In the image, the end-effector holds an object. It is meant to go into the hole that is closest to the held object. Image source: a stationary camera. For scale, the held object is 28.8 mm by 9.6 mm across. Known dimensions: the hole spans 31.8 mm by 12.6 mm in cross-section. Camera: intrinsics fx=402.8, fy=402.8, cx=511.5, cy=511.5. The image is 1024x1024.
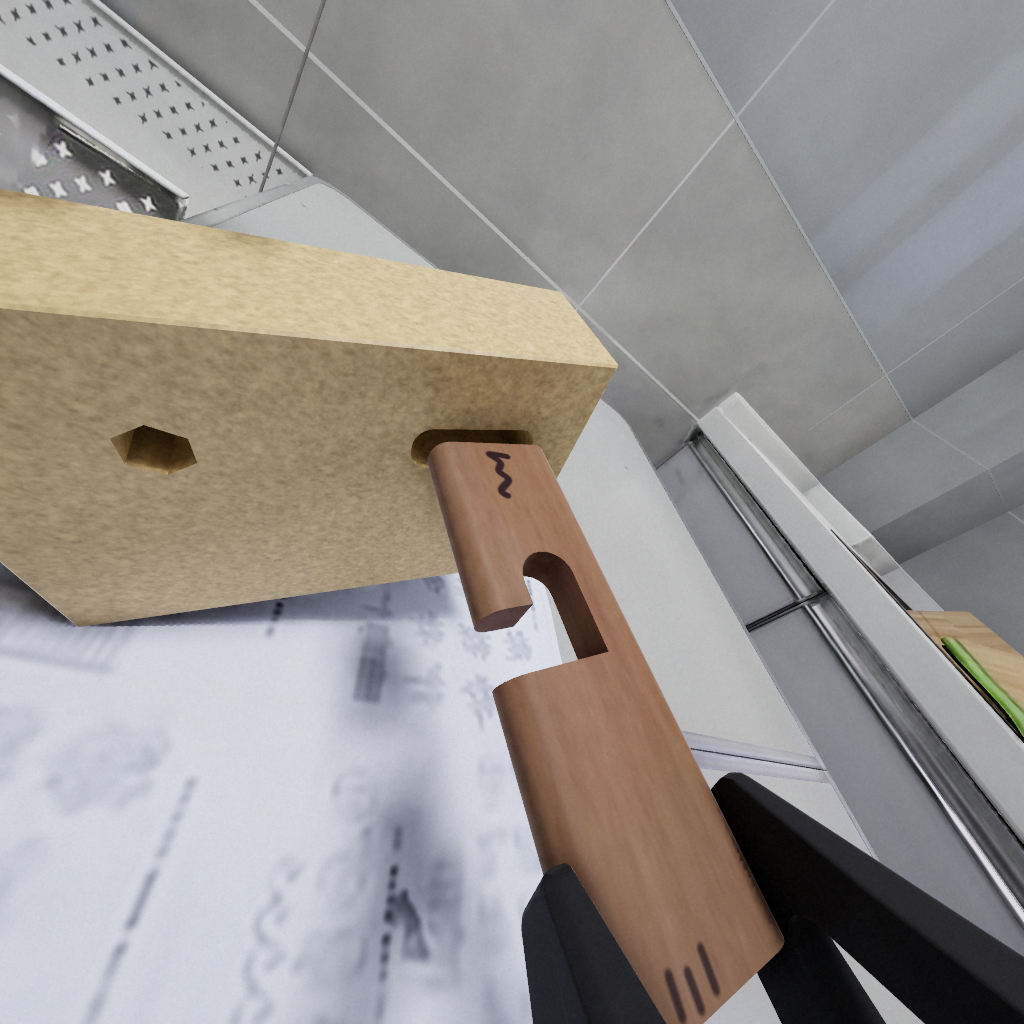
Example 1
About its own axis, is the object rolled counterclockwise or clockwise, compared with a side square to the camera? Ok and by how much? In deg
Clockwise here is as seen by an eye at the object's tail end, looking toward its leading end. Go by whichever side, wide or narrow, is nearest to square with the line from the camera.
Clockwise, 33°
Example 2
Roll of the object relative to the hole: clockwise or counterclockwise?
Clockwise
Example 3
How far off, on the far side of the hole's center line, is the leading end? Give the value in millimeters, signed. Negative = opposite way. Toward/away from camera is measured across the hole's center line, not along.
-2.8
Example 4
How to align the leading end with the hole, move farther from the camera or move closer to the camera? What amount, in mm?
Farther, 2.8 mm
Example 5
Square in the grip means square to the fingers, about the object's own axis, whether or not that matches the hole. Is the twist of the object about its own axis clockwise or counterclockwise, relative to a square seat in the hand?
Clockwise
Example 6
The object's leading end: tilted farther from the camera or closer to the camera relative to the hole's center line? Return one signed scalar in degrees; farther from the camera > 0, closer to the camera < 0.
-1
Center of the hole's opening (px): (475, 449)
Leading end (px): (488, 458)
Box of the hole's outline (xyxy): [410, 429, 533, 467]
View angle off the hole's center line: 47°
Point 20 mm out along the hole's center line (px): (499, 511)
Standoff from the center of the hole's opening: 6.8 mm
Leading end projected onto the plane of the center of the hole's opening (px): (480, 438)
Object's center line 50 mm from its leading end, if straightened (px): (572, 667)
